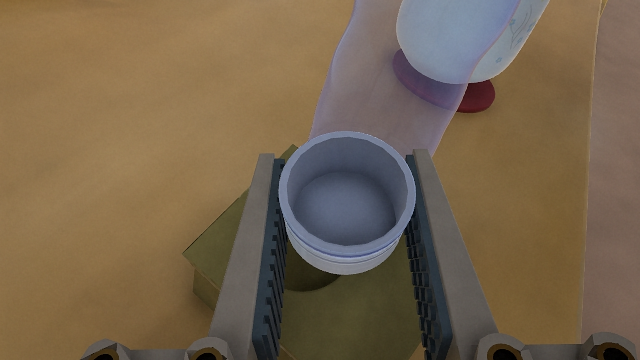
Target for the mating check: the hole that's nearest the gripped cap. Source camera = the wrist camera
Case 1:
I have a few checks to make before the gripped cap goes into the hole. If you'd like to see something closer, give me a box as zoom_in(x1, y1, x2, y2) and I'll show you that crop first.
zoom_in(120, 20, 460, 360)
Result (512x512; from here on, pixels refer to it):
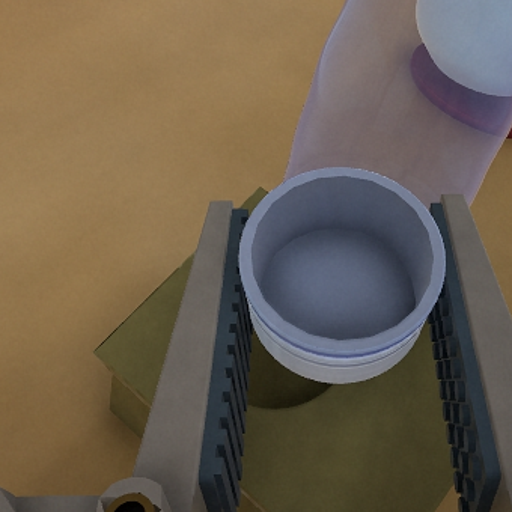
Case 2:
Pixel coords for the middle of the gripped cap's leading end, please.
(336, 300)
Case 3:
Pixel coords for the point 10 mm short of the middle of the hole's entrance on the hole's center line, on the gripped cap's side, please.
(273, 314)
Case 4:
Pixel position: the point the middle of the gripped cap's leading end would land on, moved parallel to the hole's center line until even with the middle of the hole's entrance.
(329, 348)
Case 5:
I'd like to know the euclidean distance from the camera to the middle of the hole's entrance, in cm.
15.8 cm
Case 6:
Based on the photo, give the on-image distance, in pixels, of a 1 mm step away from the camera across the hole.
4.1
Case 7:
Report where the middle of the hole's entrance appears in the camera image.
(275, 329)
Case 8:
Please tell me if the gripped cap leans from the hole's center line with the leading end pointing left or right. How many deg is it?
1° right
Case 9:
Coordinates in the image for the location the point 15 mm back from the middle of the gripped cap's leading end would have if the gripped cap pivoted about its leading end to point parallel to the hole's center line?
(341, 268)
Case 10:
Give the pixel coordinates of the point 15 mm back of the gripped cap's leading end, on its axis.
(340, 268)
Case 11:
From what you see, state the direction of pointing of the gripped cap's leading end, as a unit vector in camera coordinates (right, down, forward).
[0.00, 0.46, 0.89]
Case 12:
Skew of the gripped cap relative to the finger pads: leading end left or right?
left
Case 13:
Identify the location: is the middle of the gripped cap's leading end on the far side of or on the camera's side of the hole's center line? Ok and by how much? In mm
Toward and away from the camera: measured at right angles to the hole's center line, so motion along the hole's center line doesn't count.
4.2 mm to the camera's side
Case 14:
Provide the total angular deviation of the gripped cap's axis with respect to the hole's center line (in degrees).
1
